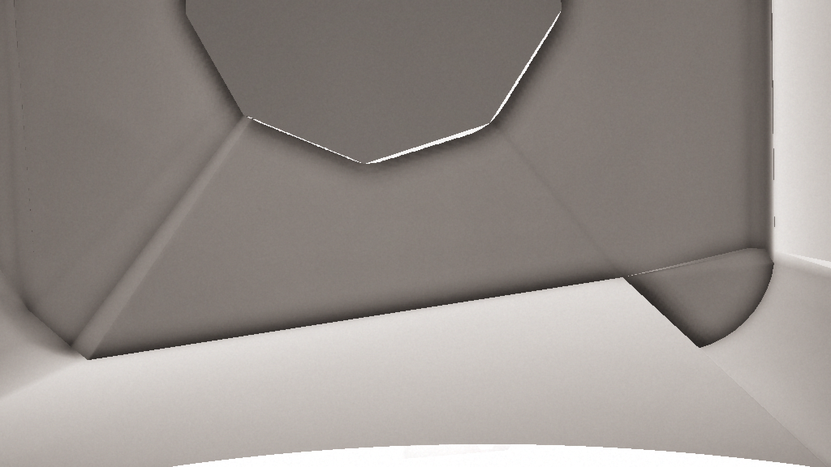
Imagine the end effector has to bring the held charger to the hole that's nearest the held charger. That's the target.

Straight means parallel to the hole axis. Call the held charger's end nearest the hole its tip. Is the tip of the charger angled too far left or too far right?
Too far left
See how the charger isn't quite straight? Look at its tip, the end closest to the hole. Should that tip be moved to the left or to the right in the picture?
Right
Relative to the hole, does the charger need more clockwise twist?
Yes.
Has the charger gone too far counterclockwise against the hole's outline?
Yes
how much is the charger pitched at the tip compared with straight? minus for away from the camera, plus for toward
+10°
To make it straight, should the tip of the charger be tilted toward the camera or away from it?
The tip should be tilted 10° away from the camera.
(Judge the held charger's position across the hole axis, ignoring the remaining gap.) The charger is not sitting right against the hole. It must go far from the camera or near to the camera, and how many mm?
Far from the camera, by 5.3 mm.
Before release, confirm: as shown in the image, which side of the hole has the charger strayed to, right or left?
Left
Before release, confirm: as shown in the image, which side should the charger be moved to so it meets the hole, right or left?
Right
